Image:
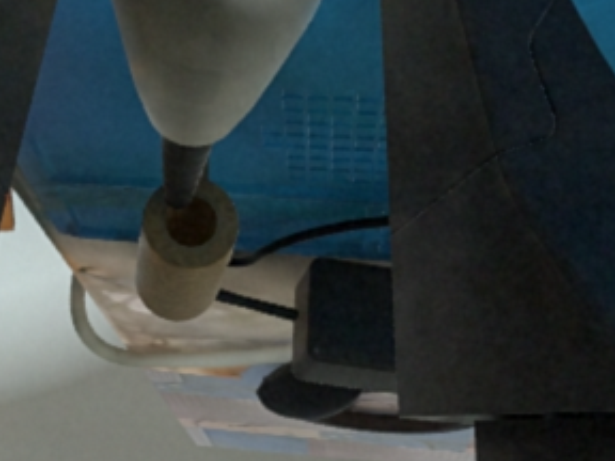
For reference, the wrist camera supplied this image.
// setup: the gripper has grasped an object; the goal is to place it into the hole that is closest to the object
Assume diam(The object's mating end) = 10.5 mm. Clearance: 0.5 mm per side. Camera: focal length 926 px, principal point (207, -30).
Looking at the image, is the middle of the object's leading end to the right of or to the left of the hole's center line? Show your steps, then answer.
Leading end at (178, 195), hole at (191, 221)
Gap along the axis ≈ 3.8 mm
Pushed straight in, it lands at (176, 202)
Its miss has a component of 18.2 px left
Scale that way ≈ 4.58 px/mm
Offset = 18.2 / 4.58 = 4.0 mm
=> left
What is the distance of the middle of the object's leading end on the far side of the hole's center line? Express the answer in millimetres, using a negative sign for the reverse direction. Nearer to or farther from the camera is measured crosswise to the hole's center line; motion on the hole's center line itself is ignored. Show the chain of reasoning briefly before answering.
Leading end at (178, 195), hole at (191, 221)
Gap along the axis ≈ 3.8 mm
Pushed straight in, it lands at (176, 202)
Its miss has a component of 15.0 px to the far side
Scale that way ≈ 4.36 px/mm
Offset = 15.0 / 4.36 = 3.4 mm
=> 3.4
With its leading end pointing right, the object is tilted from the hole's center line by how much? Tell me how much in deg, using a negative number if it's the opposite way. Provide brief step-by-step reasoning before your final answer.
Leading end at (178, 195)
50 mm back along its center line: (197, 77)
If it were straight, that would be at (200, 79)
The difference has a component of 3.8 px left
At about 5.76 px/mm, that's 3.8 / 5.76 = 0.7 mm
Its tail end leans asin(0.7 / 50) = 1° that way, so its leading end points right
=> 1
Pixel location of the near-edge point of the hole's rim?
(185, 246)
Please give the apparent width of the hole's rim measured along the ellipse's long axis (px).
53
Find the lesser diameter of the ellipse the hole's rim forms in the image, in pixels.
50
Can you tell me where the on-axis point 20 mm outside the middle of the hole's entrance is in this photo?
(200, 183)
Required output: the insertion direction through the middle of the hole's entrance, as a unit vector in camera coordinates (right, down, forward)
[-0.10, 0.60, 0.80]
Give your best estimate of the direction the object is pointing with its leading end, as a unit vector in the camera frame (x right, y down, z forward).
[-0.09, 0.60, 0.79]
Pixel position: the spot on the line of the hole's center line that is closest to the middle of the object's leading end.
(192, 214)
